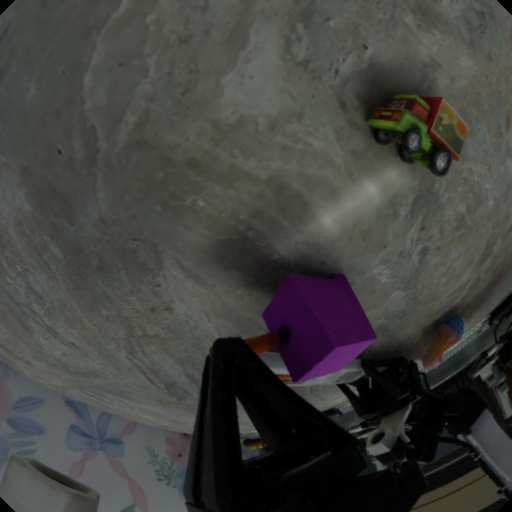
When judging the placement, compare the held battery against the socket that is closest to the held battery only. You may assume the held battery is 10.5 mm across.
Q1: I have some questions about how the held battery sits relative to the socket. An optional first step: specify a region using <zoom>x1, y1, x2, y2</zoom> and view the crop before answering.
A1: <zoom>220, 290, 320, 390</zoom>
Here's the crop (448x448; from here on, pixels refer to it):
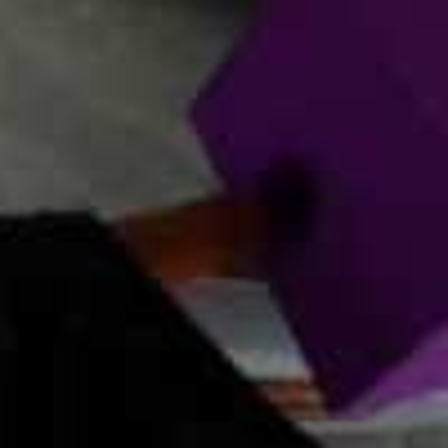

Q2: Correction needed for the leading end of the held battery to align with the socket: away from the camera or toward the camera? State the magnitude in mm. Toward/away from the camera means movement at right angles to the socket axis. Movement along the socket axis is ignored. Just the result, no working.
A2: Toward, 6.7 mm

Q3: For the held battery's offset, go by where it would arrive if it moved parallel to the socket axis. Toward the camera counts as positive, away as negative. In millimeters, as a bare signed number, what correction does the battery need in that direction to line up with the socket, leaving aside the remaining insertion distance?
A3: 6.7

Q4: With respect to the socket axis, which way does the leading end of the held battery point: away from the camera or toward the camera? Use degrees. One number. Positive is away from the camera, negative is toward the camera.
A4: +4

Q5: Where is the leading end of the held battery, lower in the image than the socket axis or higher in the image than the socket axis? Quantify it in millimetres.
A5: Lower, 2.5 mm

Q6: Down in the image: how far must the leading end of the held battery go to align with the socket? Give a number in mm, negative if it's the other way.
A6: -2.5

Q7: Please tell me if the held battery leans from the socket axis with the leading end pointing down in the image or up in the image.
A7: Up

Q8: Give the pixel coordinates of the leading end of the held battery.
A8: [244, 223]

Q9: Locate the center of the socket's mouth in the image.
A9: [286, 202]

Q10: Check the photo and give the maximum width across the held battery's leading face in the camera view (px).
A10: 75 px

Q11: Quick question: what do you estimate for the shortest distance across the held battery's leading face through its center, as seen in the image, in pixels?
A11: 50 px

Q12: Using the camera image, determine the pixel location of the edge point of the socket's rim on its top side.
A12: [283, 154]

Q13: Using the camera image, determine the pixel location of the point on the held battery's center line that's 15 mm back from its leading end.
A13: [160, 247]

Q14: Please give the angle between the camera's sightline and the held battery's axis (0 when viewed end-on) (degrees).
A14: 49°

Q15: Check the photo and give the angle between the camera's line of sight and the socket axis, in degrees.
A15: 50°

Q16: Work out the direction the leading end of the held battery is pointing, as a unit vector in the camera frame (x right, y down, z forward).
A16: [0.77, 0.01, 0.64]

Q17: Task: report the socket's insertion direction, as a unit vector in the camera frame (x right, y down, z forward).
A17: [0.83, 0.15, 0.54]

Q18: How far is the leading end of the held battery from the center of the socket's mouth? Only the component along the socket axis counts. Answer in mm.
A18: 2.0 mm

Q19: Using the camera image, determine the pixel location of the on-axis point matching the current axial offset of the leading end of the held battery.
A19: [275, 202]

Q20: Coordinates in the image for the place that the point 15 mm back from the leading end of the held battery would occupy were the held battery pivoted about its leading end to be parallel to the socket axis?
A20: [153, 229]

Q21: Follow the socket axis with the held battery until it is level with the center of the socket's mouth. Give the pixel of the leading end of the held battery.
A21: [256, 222]
